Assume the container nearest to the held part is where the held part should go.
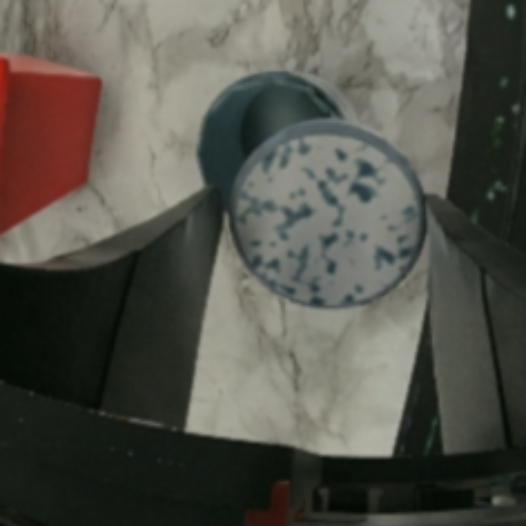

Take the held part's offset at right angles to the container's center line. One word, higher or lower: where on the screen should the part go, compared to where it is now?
higher
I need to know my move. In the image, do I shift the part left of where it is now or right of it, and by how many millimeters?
Left of it, 24 mm
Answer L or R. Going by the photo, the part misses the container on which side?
R
